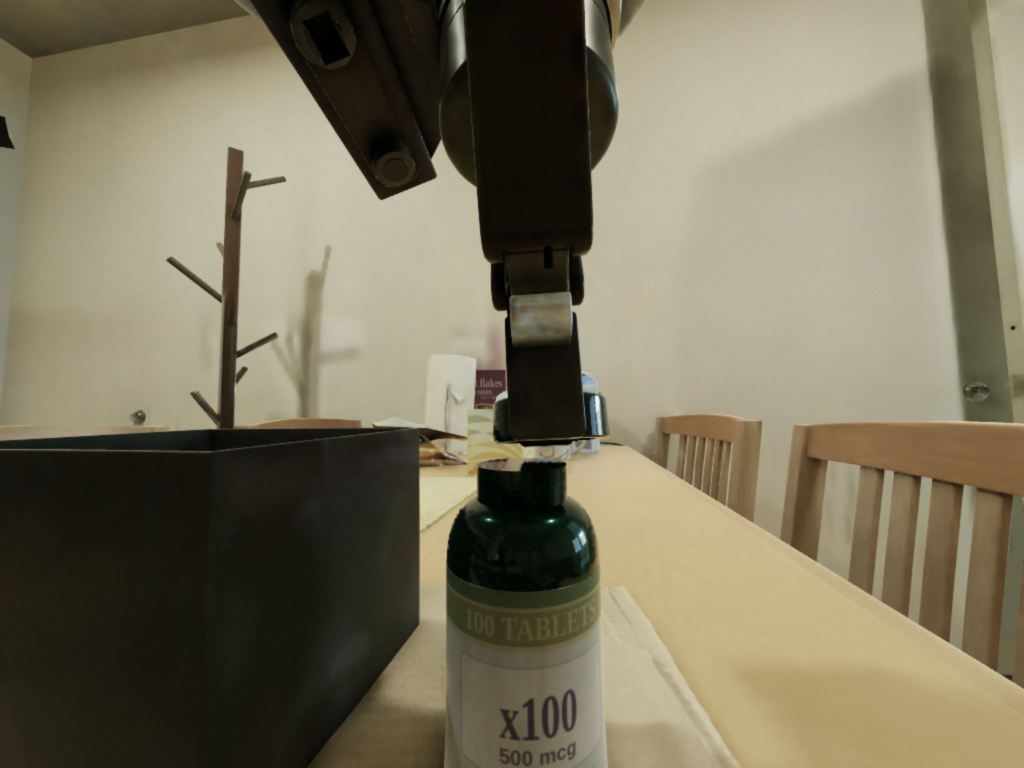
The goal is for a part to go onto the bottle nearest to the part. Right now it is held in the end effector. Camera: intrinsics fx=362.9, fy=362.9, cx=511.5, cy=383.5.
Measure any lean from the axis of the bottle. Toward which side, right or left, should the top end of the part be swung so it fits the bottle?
right
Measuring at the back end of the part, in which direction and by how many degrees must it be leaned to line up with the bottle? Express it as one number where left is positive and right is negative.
-2.3°
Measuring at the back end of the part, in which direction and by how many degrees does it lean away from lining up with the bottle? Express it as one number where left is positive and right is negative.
+2.3°
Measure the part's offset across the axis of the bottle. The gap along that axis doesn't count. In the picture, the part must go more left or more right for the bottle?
More left
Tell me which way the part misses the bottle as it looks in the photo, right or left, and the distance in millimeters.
Right, 10.3 millimeters
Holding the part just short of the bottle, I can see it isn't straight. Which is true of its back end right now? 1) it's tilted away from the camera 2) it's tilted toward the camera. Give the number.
1
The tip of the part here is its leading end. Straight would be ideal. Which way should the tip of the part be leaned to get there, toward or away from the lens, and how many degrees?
Away from the lens, 6.8°
